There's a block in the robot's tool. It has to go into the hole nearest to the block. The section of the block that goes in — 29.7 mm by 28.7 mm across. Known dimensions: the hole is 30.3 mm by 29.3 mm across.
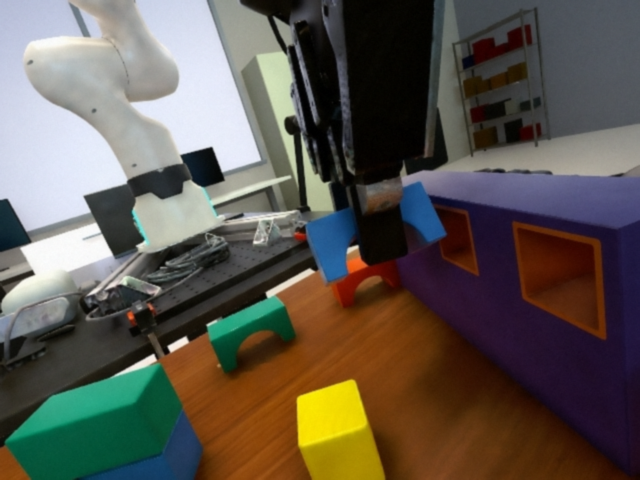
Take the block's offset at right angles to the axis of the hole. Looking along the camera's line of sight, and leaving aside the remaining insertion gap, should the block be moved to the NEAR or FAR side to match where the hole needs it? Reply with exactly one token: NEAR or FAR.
FAR
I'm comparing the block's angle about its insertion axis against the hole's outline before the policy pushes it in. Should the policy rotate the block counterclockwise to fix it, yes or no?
No.
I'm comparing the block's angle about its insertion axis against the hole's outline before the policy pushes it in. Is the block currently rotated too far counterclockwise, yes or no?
Yes.
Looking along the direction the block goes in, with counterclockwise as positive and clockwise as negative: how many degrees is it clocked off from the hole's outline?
27°
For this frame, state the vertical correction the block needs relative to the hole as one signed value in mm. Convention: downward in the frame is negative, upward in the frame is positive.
-16 mm
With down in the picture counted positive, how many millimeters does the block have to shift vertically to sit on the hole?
16 mm
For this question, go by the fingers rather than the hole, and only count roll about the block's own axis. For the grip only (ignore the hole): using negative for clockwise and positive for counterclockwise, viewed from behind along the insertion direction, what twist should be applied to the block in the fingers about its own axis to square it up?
-26°
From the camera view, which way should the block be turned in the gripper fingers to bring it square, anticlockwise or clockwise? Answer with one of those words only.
clockwise
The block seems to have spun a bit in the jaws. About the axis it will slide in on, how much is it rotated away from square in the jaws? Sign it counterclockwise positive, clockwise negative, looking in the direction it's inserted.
26°
